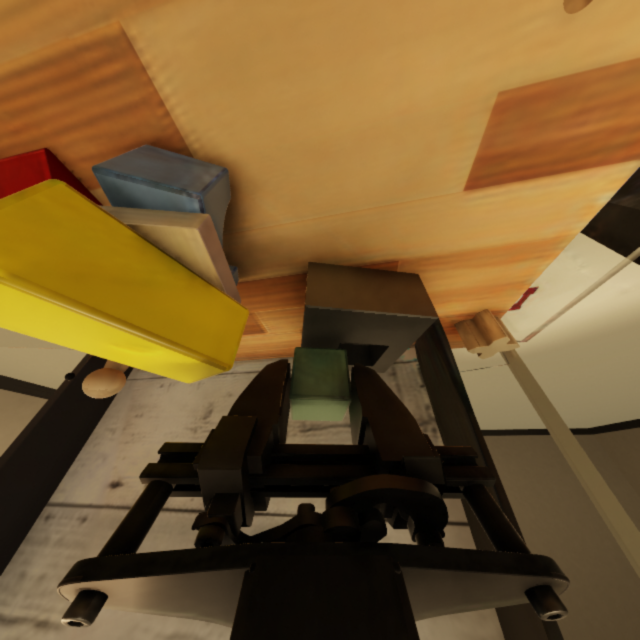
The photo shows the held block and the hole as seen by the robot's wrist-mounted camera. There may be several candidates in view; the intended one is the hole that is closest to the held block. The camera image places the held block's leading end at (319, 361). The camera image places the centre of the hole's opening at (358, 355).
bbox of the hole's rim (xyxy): [331, 342, 389, 366]
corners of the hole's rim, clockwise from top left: (340, 342), (389, 345), (372, 366), (331, 363)
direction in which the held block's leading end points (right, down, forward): [0.00, -0.69, 0.72]
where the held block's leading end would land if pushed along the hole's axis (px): (319, 349)
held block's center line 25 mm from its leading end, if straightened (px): (318, 404)
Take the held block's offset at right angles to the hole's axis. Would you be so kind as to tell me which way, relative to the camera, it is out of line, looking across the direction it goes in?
Toward the camera
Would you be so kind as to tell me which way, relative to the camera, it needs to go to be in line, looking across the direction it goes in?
Away from the camera
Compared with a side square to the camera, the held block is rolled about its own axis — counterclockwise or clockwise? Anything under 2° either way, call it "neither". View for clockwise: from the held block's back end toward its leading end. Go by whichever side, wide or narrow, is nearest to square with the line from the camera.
clockwise
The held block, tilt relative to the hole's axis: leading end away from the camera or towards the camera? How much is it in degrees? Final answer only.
away, 8°
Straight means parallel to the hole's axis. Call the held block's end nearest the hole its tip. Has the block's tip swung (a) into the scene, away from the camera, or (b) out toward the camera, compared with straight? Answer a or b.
a
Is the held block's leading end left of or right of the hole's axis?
left
